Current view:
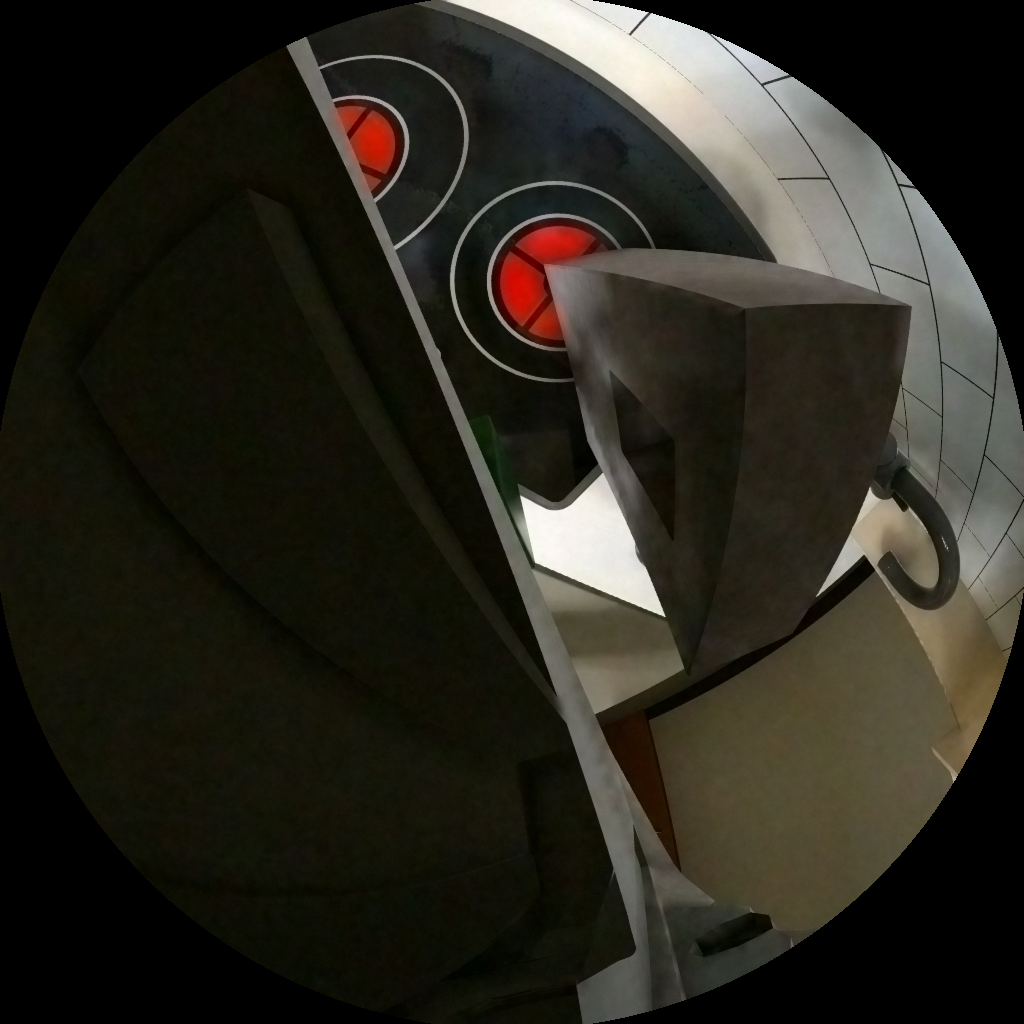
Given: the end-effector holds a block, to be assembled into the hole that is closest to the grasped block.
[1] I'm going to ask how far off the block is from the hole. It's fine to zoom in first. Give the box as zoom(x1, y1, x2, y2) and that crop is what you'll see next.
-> zoom(400, 310, 730, 640)
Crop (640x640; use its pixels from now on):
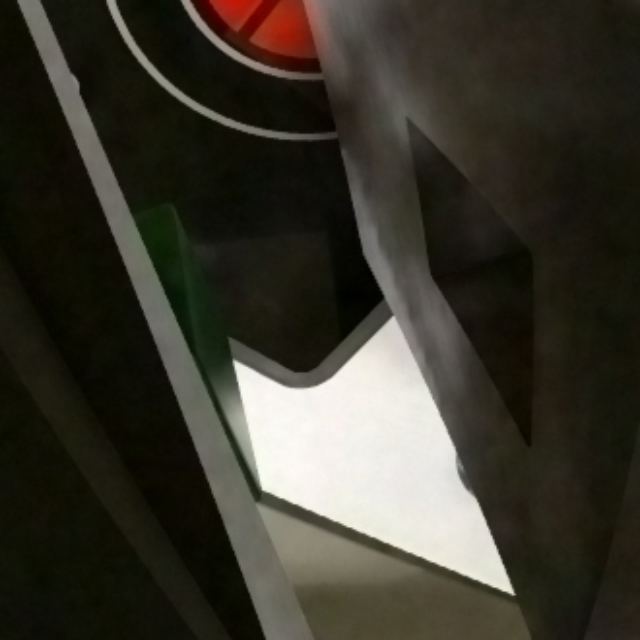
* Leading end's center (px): [215, 337]
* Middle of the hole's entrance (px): [467, 266]
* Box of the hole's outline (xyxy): [404, 113, 532, 451]
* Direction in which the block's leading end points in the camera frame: [0.94, -0.32, -0.12]
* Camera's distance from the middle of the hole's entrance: 8.7 cm
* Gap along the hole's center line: 33.2 mm
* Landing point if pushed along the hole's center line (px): [453, 271]
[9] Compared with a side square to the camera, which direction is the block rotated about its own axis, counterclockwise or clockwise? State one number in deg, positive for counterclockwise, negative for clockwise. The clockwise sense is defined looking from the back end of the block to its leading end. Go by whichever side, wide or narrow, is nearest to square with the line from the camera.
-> -35
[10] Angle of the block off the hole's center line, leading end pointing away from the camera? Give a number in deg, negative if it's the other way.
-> 1
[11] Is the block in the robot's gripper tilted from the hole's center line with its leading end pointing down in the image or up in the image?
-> Up
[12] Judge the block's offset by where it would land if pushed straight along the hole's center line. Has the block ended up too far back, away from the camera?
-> Yes
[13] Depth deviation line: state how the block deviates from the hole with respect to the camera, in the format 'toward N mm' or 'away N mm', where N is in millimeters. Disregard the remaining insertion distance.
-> away 7.9 mm
